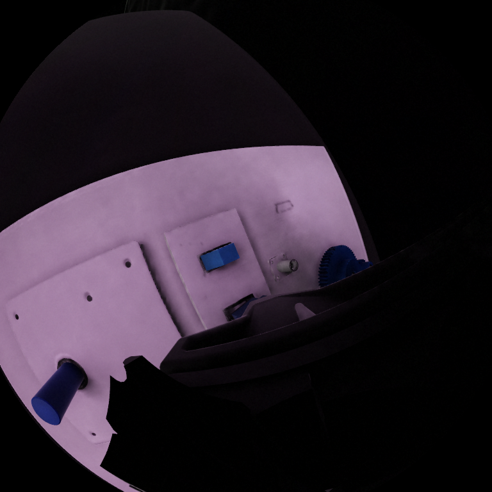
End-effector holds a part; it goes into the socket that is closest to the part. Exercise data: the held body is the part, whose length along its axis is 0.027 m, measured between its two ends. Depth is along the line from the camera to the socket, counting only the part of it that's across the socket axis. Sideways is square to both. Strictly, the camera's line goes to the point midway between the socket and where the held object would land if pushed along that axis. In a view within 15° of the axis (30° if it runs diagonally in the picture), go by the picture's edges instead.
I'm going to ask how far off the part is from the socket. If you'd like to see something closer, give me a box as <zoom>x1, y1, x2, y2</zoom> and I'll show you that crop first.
<zoom>200, 280, 300, 380</zoom>
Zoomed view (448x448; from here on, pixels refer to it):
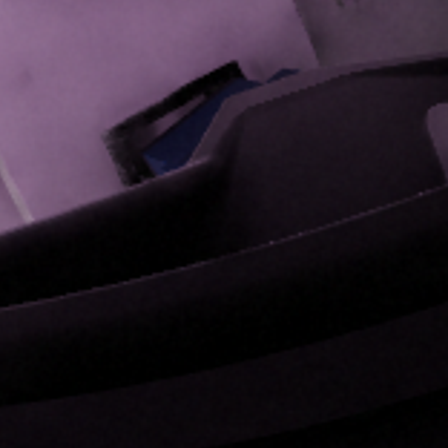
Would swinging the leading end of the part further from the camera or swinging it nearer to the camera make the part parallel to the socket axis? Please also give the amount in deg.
further, 2 degrees
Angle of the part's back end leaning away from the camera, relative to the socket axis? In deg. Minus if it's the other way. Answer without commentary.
+2
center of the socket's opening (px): (191,138)
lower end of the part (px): (202,138)
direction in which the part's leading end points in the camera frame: [-0.49, 0.14, 0.86]
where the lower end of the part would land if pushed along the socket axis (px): (193,135)
